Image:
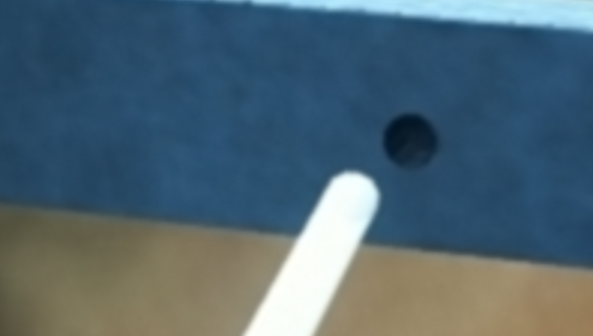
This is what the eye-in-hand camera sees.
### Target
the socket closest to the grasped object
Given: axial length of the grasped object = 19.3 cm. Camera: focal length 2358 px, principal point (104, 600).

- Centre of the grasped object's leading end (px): (352, 197)
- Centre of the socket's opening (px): (410, 141)
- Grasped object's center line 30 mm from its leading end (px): (292, 309)
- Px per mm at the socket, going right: 8.2
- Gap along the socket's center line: 28 mm
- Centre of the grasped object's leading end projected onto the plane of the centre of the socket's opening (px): (410, 145)

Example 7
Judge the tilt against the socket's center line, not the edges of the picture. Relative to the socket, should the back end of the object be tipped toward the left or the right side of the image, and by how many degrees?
Toward the left side, 3 degrees

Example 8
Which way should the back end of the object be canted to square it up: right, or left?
It should be canted left.

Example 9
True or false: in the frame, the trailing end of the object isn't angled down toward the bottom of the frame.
False
